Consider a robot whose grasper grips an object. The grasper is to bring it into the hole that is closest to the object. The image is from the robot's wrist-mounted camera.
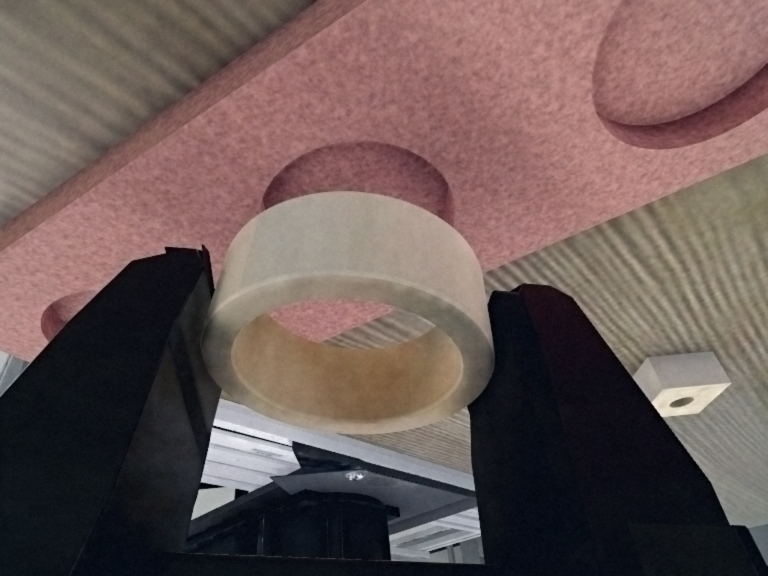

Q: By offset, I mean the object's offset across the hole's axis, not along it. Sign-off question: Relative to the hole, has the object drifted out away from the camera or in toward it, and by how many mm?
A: In toward the camera, 17 mm
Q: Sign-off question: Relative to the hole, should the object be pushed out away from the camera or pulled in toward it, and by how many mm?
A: Out away from the camera, 17 mm
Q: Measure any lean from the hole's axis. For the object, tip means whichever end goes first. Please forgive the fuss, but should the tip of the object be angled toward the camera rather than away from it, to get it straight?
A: Yes
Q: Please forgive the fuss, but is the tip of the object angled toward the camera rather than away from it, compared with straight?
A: No
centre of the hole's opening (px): [359, 224]
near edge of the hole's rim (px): [352, 140]
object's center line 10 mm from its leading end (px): [351, 343]
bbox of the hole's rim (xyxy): [259, 141, 454, 286]
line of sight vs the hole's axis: 43.6°
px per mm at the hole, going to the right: 4.4
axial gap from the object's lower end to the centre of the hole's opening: 33 mm
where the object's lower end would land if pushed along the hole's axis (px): [345, 162]
